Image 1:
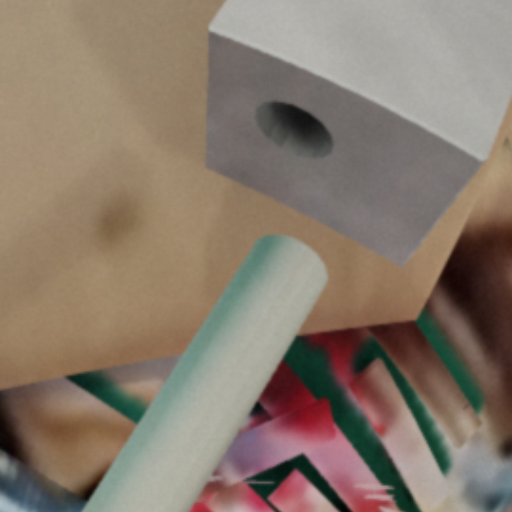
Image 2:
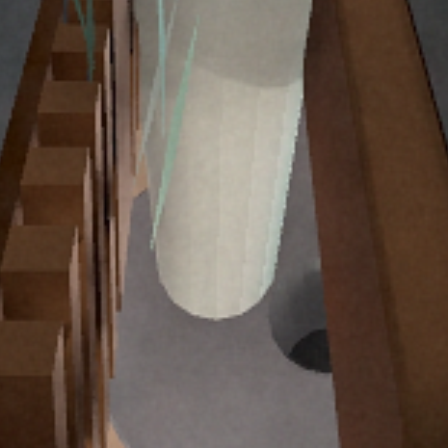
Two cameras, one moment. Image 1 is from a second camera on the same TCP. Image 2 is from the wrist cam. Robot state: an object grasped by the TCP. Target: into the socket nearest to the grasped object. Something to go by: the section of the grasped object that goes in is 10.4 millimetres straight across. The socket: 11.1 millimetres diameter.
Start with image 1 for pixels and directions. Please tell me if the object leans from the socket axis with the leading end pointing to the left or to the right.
Right
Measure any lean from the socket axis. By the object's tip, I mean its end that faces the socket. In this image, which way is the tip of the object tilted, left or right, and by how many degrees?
Right, 4 degrees
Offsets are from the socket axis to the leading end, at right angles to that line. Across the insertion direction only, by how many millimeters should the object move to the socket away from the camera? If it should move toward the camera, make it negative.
-4.4 mm
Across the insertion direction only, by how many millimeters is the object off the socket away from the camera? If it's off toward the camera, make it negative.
+4.4 mm
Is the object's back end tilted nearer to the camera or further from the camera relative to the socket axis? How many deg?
7° nearer
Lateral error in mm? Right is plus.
8.0 mm
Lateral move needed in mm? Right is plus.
-8.0 mm
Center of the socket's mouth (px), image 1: [293, 130]
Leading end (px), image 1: [294, 257]
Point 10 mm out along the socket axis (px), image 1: [262, 185]
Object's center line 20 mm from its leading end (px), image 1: [221, 376]
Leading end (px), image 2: [216, 260]
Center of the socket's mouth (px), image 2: [325, 313]
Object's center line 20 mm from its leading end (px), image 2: [218, 185]
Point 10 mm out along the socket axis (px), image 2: [321, 277]
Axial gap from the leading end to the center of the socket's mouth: 15.0 mm
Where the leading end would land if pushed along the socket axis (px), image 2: [232, 316]
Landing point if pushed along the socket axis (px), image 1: [338, 174]
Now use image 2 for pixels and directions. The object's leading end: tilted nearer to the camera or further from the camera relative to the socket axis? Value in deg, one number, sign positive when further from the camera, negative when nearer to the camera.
6
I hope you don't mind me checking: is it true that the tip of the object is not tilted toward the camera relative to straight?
Yes
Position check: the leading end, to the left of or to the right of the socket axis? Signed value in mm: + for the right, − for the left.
-9.0
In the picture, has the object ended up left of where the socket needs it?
Yes
